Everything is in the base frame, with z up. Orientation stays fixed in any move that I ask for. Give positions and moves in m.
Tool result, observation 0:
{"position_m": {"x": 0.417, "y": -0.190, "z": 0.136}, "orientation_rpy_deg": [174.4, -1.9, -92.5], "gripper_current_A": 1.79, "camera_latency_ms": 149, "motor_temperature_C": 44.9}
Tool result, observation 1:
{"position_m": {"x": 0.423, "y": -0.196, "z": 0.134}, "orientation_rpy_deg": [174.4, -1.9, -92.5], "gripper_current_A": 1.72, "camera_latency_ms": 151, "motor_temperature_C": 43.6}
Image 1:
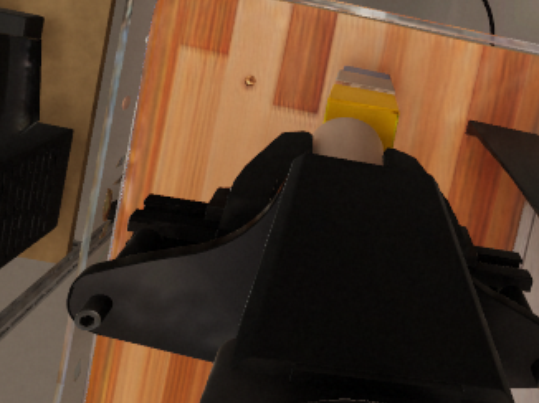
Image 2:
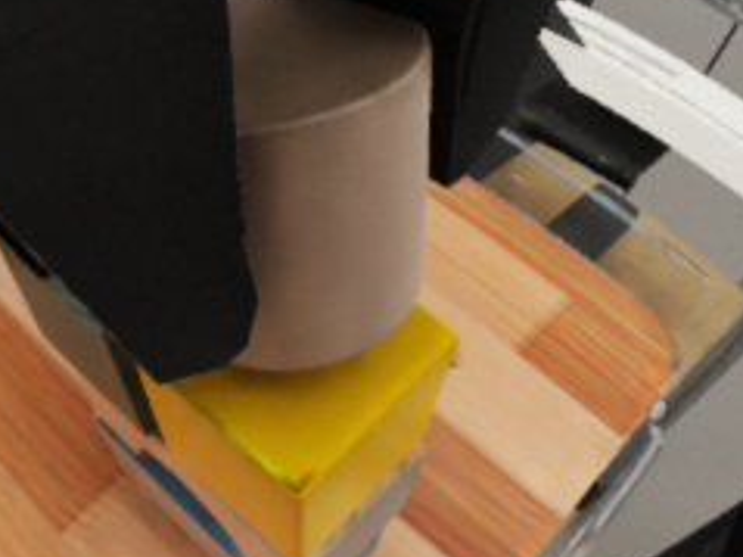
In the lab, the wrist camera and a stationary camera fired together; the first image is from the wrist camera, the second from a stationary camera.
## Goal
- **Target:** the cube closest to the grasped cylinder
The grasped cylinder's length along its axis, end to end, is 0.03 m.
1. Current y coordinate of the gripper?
-0.196
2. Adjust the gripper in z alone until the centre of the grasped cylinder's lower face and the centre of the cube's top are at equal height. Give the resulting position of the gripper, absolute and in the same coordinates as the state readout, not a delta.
{"x": 0.423, "y": -0.196, "z": 0.129}
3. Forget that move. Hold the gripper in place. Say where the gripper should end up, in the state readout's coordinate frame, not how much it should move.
{"x": 0.423, "y": -0.196, "z": 0.134}
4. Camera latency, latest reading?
151 ms
